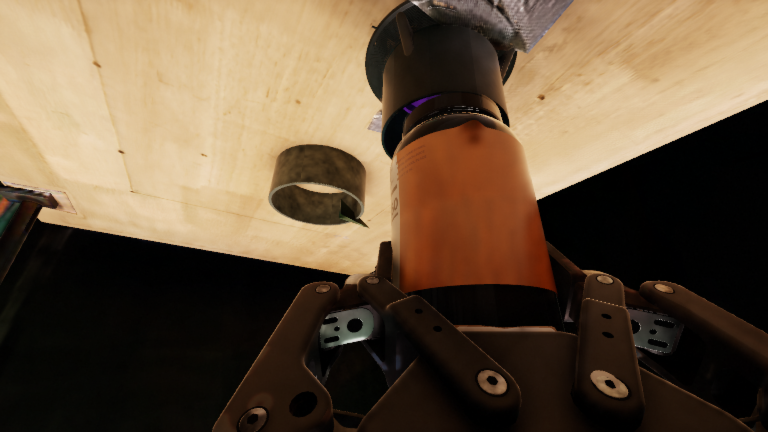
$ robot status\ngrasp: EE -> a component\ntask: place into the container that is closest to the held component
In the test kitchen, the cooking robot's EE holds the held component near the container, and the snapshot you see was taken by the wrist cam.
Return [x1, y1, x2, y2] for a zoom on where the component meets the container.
[230, 0, 630, 400]
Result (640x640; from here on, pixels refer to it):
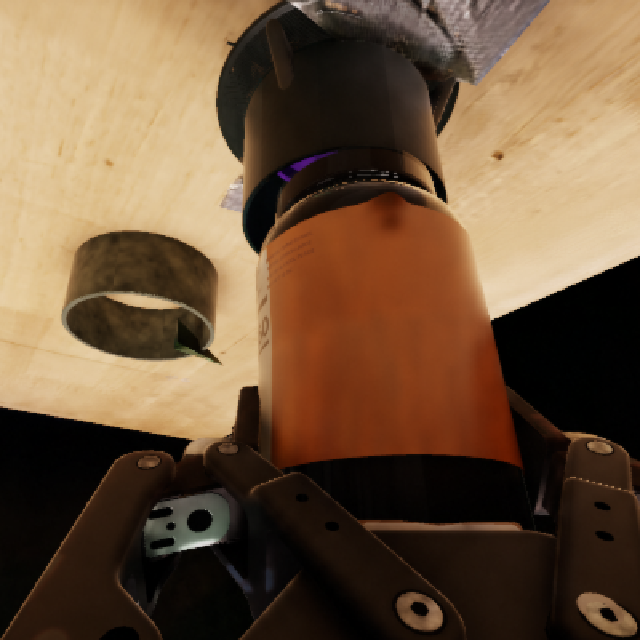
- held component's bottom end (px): [351, 205]
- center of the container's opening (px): [341, 224]
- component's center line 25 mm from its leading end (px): [358, 262]
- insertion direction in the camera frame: [0.03, -0.90, 0.43]
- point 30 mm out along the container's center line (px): [345, 288]
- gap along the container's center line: 5 mm
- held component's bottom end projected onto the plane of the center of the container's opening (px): [351, 195]
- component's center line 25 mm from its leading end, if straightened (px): [356, 262]

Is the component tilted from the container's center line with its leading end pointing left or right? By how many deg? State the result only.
1 degree left

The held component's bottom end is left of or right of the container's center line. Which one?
right

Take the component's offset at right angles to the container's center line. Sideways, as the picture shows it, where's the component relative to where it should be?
Too far right

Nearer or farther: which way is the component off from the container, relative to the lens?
Nearer
